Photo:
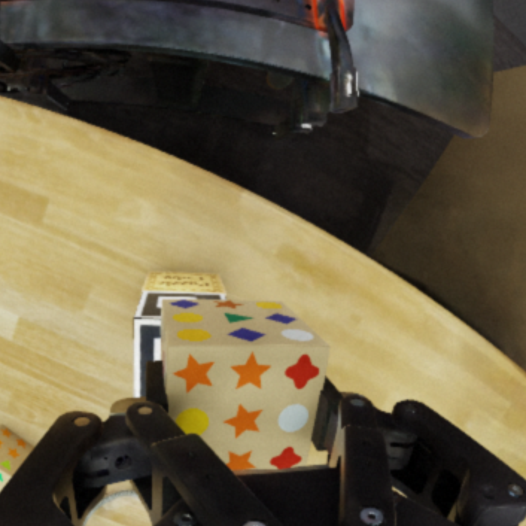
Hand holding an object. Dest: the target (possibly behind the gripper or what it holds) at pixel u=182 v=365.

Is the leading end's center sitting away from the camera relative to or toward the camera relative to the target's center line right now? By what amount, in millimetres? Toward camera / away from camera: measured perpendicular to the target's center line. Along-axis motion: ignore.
toward, 18.1 mm
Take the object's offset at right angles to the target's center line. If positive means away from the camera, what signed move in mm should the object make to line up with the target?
+18.1 mm
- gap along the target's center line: 32.1 mm
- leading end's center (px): (220, 357)
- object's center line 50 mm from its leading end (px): (240, 410)
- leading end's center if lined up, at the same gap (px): (181, 393)
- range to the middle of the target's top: 23.2 cm
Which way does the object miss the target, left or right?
right
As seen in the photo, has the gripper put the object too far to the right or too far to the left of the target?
It has put it too far to the right.
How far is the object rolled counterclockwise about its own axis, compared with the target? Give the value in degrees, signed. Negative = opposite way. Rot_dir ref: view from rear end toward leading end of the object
0
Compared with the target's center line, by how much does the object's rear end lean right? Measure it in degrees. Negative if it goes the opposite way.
4
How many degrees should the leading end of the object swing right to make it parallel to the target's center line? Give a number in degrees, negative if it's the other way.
4
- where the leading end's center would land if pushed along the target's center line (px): (215, 332)
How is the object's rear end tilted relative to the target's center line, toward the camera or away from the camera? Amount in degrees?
toward, 1 degree
